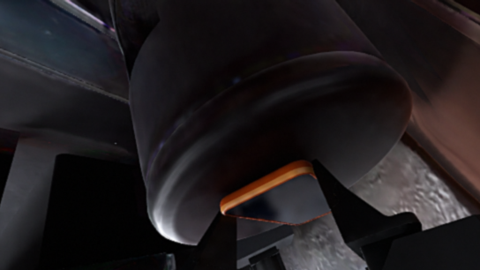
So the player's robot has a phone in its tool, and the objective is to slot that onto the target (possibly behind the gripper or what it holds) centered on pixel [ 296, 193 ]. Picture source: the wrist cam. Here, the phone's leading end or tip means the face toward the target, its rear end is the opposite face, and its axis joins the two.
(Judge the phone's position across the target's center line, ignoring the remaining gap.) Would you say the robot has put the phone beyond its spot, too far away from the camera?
No

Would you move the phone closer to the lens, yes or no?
No

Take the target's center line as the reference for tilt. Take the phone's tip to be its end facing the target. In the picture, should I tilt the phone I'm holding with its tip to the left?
Yes
